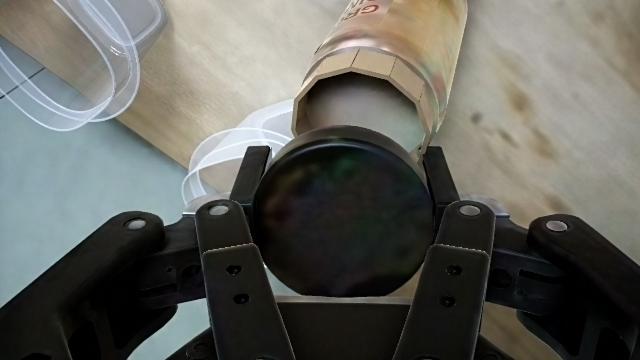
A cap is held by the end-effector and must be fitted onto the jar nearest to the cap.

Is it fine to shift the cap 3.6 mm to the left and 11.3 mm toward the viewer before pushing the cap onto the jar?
No. Tilt the cap's back end 6° to the left and 19° away from the viewer, pivoting on its leading end. Then make that move, and guide it straight on.
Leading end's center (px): (343, 205)
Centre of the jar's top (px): (358, 131)
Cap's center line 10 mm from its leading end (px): (342, 221)
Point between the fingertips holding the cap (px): (343, 170)
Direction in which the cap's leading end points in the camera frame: [0.07, -0.38, 0.92]
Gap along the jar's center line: 20.5 mm
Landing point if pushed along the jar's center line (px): (359, 163)
